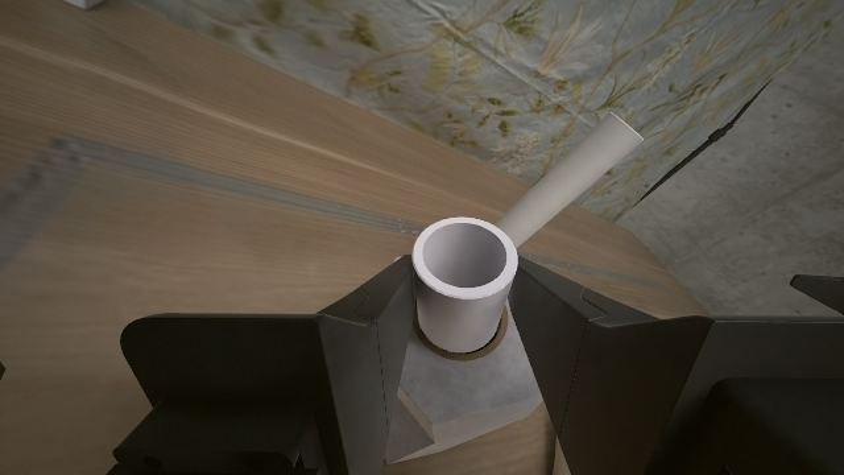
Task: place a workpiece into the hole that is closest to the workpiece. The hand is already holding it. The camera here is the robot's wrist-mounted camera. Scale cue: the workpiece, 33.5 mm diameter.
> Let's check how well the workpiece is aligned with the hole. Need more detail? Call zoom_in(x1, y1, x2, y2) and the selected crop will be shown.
zoom_in(370, 230, 560, 420)
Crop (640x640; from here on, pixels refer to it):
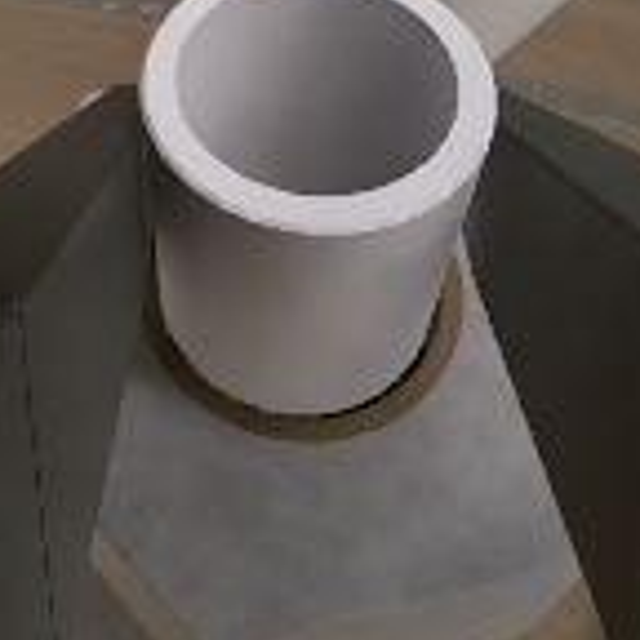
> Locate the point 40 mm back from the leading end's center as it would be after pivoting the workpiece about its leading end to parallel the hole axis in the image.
(305, 81)
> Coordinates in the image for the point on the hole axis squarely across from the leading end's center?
(300, 242)
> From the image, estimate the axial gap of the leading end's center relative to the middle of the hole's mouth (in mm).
9.5 mm
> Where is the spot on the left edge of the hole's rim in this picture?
(159, 264)
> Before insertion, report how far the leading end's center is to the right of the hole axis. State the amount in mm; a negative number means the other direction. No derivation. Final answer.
-0.5
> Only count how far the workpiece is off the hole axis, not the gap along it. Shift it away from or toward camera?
Away
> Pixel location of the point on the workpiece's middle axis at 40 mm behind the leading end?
(314, 80)
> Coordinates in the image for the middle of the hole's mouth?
(298, 277)
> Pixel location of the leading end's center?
(293, 282)
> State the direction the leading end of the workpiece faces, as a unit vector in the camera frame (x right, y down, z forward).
[0.04, 0.67, 0.74]
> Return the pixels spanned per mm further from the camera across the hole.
6.6
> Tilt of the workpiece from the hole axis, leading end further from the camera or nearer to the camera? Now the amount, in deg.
0°
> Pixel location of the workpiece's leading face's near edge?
(285, 415)
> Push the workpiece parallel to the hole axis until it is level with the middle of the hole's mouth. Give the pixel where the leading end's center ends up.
(291, 316)
